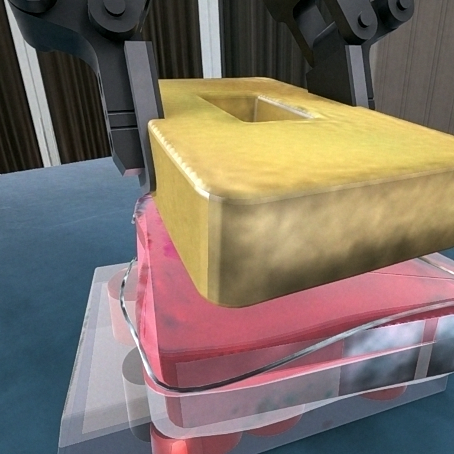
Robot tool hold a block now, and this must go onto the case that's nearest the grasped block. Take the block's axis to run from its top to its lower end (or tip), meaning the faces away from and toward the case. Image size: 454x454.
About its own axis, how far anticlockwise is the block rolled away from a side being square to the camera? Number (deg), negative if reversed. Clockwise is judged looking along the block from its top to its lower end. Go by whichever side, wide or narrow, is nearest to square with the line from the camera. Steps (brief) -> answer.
Across its lower end, its midline runs from (146, 192) to (331, 166)
Square to the camera, that would run from (149, 171) to (351, 185)
So it's rolled about 28° anticlockwise
Final answer: 28
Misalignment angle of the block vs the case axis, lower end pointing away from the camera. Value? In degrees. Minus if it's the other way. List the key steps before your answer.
If it were straight, the block would be seen about 78° from end-on
It's seen about 67° from end-on
Its top leans 78 - 67 = 11° nearer to the camera, so its lower end points further from the camera
Final answer: 11
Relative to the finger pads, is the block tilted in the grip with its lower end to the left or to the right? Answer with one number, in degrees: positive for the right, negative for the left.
0
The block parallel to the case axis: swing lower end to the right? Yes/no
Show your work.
Lower end at (248, 178)
20 mm back along its center line: (253, 121)
If it were straight, that would be at (247, 119)
The difference has a component of 5.6 px to the right
At about 3.05 px/mm, that's 5.6 / 3.05 = 1.8 mm
Its top leans asin(1.8 / 20) = 5° that way, so its lower end points to the left
Final answer: yes
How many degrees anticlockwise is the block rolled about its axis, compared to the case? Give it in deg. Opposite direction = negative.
8
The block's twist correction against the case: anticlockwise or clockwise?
The twist correction is clockwise.
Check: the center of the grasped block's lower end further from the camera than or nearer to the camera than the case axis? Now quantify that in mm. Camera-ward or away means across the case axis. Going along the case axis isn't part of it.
further, 1.0 mm
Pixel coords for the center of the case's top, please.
(250, 222)
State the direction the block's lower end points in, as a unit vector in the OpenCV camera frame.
[-0.04, 0.85, 0.53]
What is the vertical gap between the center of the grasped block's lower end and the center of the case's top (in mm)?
16.2 mm
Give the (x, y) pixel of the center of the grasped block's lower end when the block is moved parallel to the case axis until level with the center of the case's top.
(249, 221)
